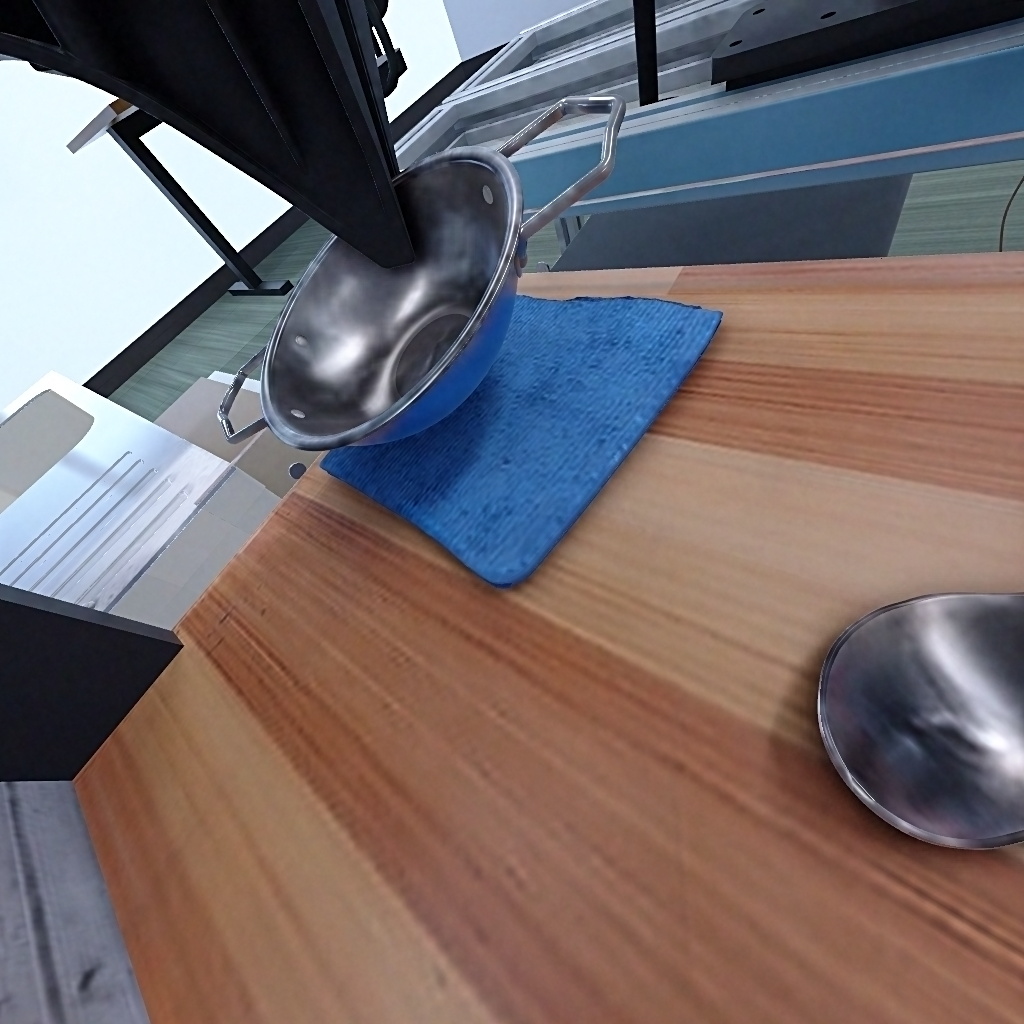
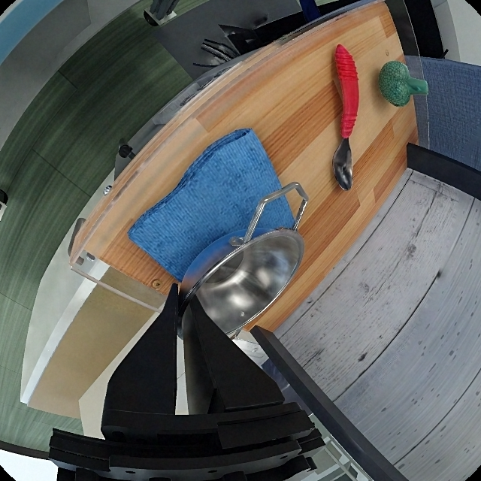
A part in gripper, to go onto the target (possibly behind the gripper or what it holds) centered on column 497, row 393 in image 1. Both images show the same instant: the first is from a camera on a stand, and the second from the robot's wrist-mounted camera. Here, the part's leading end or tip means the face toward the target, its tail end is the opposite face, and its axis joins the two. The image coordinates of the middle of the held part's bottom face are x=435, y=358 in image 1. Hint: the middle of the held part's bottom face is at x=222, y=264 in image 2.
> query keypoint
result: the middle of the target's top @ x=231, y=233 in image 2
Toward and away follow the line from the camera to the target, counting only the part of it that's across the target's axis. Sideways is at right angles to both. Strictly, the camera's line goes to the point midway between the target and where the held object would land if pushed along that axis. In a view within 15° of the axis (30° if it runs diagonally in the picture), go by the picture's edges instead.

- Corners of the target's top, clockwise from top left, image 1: x=486, y=284, x=727, y=304, x=517, y=601, x=314, y=463
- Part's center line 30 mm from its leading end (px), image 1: x=366, y=291
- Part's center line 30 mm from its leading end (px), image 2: x=248, y=296
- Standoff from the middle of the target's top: 14 mm
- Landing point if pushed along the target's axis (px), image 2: x=214, y=254
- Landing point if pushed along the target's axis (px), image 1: x=453, y=389
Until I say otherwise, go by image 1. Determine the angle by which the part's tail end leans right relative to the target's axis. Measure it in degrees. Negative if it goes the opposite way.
-13
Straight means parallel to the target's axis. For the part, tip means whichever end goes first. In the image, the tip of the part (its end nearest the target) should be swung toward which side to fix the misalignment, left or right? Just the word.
left
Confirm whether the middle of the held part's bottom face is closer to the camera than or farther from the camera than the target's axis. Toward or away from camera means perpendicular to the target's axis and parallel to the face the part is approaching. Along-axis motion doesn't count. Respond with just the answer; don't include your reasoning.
Farther
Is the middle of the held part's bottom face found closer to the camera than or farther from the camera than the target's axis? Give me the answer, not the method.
Farther
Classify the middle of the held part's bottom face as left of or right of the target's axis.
Left
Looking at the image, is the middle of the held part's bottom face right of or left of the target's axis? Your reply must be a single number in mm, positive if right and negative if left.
-13
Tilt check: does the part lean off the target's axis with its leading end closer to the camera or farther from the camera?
Farther
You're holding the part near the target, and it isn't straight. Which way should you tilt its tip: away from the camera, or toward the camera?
toward
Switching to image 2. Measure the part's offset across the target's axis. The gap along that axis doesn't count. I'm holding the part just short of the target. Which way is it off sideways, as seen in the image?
Left.
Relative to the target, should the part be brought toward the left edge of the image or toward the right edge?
It should be brought toward the right edge.
